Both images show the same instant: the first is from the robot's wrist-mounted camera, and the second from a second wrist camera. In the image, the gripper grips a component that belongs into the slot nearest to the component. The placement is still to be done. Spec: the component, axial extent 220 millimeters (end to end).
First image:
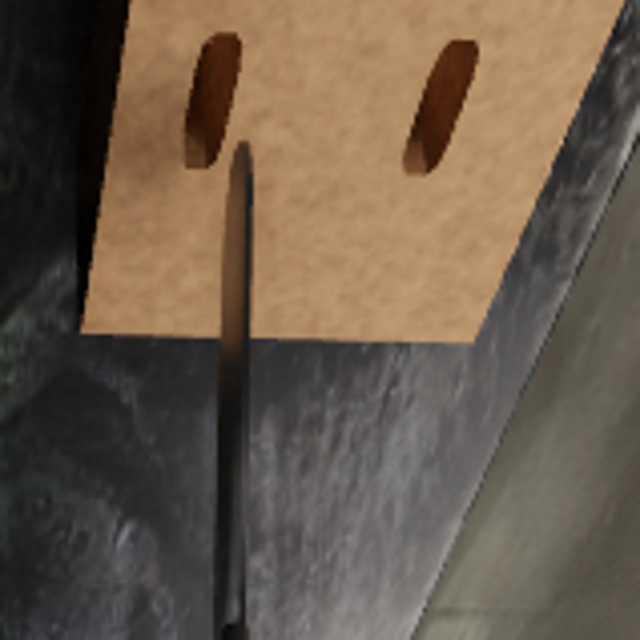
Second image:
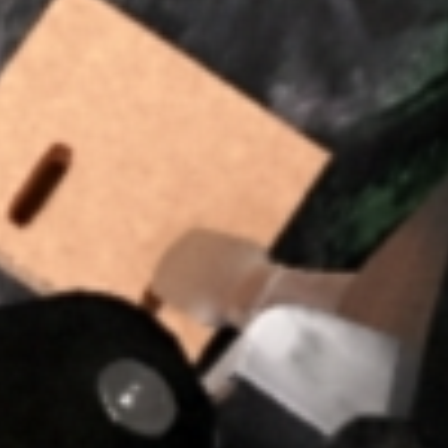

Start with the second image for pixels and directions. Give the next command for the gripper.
Tilt the component's back end 9° toward the top of the picture, pivoting on its leading end. Shift the component 2.8 mm to the right and 3.0 mm toward the bottom of the picture. Then slide it straight in.
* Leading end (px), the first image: (237, 162)
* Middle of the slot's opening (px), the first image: (210, 104)
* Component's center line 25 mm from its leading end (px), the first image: (236, 263)
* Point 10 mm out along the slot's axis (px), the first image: (213, 151)
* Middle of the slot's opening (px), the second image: (173, 274)
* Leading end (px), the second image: (166, 256)
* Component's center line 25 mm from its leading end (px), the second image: (181, 264)
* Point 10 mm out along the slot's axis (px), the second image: (178, 270)
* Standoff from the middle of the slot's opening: 11.0 mm
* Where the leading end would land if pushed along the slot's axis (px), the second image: (161, 260)
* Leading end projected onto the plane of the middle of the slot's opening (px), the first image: (233, 110)
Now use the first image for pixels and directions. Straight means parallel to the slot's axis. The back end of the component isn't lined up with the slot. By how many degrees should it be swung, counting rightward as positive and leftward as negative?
+3°
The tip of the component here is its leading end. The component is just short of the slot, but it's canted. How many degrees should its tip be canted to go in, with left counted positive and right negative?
+3°
